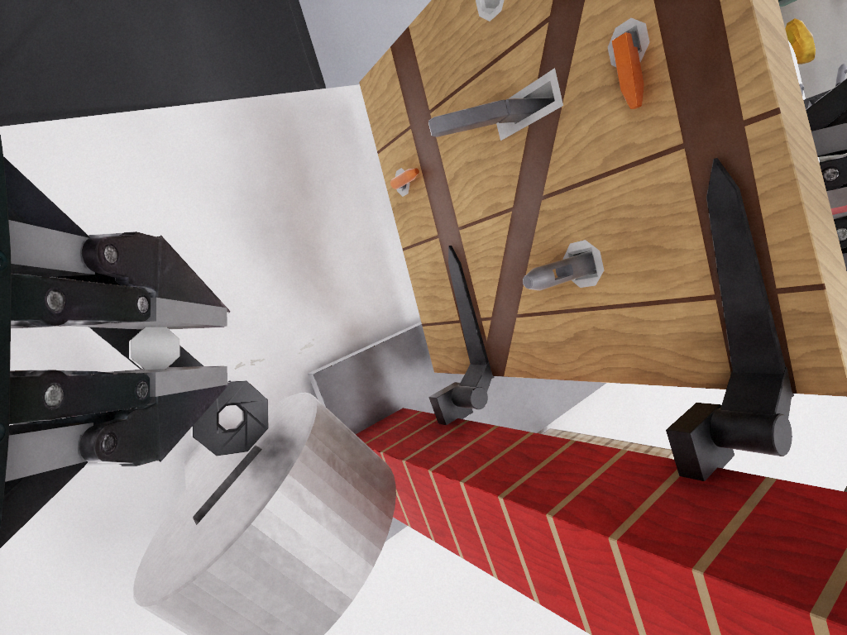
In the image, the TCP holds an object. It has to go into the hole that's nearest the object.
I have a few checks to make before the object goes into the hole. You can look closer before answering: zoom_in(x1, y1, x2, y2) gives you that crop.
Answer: zoom_in(80, 270, 390, 580)
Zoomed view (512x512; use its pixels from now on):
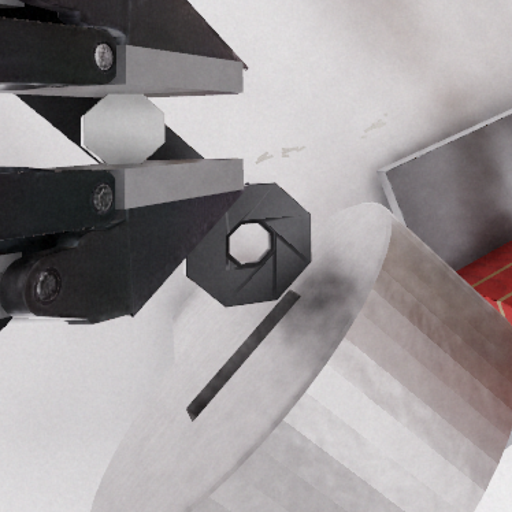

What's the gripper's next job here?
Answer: Shift the object 17 mm down in the image. Then push it straight in.

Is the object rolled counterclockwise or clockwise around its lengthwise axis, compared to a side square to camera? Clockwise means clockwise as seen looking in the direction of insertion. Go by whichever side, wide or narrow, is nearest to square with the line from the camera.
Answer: counterclockwise
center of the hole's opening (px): [244, 351]
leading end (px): [292, 279]
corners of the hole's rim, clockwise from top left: [290, 288], [301, 295], [192, 422], [185, 408]
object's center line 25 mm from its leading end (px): [207, 207]
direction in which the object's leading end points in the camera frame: [0.62, 0.71, 0.33]
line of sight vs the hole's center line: 73°
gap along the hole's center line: 2 mm
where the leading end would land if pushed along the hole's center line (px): [299, 285]
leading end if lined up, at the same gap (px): [236, 345]
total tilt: 0°
